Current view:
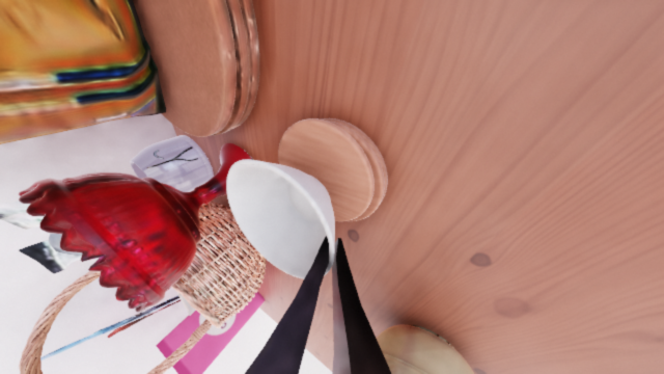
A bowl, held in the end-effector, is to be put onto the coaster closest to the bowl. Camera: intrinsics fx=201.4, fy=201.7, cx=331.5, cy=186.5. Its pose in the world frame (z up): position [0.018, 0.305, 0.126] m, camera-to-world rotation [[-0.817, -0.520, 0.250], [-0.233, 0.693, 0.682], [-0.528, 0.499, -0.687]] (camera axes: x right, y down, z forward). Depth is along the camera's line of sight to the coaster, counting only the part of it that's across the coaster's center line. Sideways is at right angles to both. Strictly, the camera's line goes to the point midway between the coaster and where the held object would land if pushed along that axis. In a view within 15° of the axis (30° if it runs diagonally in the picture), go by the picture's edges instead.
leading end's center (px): x=309, y=197
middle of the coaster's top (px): x=319, y=177
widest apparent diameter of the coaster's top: 113 px
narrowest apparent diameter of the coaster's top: 78 px
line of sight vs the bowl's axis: 49°
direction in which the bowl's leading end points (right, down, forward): [0.51, -0.44, 0.74]
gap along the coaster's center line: 13.5 mm
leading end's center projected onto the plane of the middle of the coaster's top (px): x=319, y=188

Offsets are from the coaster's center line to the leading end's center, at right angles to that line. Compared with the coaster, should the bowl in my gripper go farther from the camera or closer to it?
It should go closer to the camera.

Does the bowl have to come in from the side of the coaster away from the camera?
Yes

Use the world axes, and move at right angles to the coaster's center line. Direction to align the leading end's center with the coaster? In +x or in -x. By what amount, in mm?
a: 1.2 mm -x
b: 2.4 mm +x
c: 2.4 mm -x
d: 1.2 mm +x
b

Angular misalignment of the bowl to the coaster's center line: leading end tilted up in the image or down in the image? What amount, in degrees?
down, 2°

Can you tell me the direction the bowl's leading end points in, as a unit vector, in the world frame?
[0.00, 0.08, -1.00]

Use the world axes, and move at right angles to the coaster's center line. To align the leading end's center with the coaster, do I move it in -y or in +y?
-y

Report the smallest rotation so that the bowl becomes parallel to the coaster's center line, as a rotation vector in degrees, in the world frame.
[-5, 0, 0]

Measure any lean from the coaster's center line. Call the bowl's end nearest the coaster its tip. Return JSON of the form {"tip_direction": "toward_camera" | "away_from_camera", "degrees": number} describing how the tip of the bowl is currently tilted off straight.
{"tip_direction": "away_from_camera", "degrees": 4}

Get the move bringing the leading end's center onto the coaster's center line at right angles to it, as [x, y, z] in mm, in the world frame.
[2.4, -10.6, 0.0]
